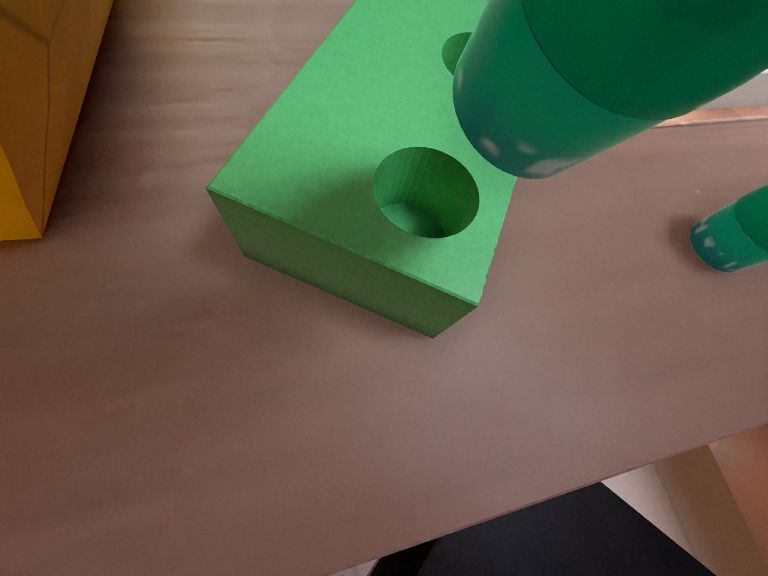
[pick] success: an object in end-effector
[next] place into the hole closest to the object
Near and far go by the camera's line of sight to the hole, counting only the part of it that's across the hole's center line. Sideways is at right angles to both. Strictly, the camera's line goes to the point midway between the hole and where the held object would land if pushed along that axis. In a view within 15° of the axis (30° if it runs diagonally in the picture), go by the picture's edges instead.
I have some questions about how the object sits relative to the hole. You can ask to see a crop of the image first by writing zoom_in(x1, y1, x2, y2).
zoom_in(220, 0, 640, 420)
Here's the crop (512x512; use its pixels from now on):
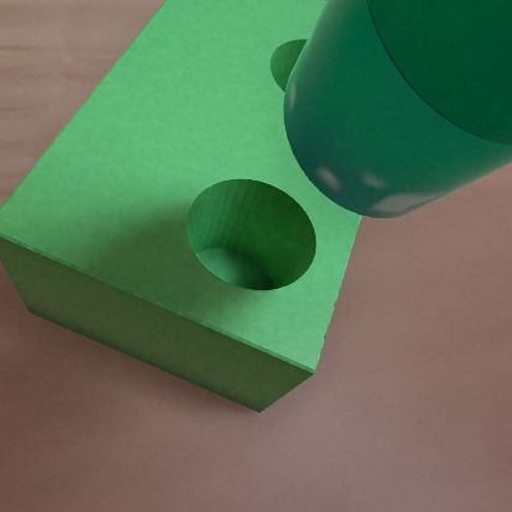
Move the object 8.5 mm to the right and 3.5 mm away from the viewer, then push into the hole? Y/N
No. That move goes the wrong way. Swing the object's top 10° to the left and 14° away from the viewer, pivoting on its lower end. Shift the object 8.5 mm to the left and 3.5 mm away from the viewer. Then push it straight in.
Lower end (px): (370, 127)
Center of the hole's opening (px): (252, 231)
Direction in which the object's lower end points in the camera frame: [-0.20, 0.07, 0.98]
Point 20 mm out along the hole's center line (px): (289, 148)
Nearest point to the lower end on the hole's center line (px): (318, 81)
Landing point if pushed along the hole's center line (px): (284, 263)
